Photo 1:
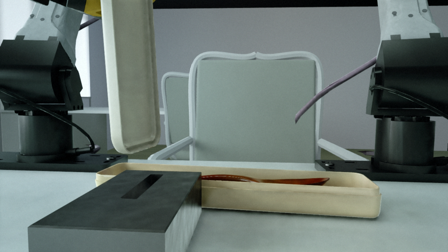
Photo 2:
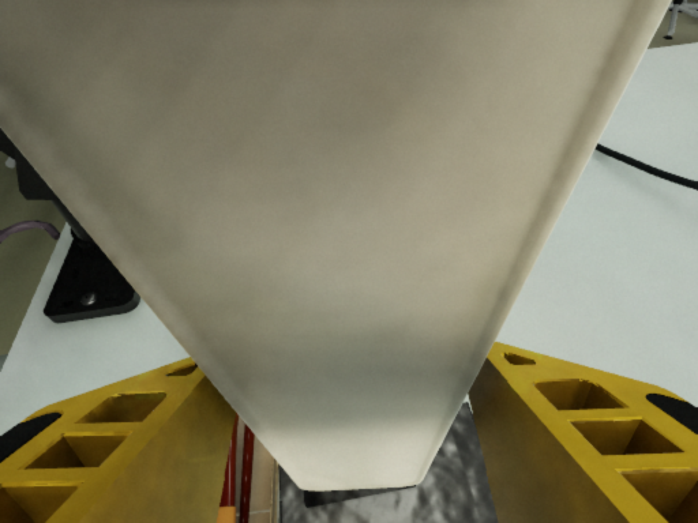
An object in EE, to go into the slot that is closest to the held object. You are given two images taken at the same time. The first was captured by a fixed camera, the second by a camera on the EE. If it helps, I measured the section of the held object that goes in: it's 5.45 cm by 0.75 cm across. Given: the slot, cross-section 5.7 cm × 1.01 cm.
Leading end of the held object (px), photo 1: [140, 149]
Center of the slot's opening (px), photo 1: [144, 184]
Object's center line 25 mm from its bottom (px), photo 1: [137, 111]
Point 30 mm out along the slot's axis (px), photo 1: [144, 139]
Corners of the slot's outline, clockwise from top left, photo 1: [119, 198], [150, 174], [163, 174], [136, 199]
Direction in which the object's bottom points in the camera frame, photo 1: [0.05, 1.00, 0.07]
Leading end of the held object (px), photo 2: [360, 480]
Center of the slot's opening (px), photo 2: [360, 486]
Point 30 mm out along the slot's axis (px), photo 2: [358, 469]
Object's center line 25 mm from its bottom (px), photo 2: [358, 468]
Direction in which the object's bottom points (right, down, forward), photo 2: [0.05, 0.62, 0.79]
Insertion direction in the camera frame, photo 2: [0.05, 0.66, 0.75]
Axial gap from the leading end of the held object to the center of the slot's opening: 23.5 mm
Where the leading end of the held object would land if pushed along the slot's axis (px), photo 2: [361, 492]
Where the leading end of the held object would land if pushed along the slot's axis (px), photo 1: [140, 184]

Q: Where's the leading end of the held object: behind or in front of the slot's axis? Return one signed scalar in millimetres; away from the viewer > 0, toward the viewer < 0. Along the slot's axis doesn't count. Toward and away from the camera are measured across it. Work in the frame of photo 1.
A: 0.9

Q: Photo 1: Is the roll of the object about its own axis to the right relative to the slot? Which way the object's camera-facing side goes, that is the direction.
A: No

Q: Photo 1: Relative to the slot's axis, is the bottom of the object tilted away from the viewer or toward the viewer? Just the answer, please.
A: Toward

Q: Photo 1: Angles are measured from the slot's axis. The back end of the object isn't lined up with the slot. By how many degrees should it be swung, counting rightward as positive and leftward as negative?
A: +3°

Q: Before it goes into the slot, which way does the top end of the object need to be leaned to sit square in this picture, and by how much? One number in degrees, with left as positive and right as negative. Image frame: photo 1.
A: -3°

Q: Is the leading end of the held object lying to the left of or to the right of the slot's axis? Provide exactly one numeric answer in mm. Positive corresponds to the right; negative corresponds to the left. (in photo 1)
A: -2.7

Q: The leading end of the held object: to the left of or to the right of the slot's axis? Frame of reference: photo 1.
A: Left

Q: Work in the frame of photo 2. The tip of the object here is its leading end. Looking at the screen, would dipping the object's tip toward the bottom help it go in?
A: Yes

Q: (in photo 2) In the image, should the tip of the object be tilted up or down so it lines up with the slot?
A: down
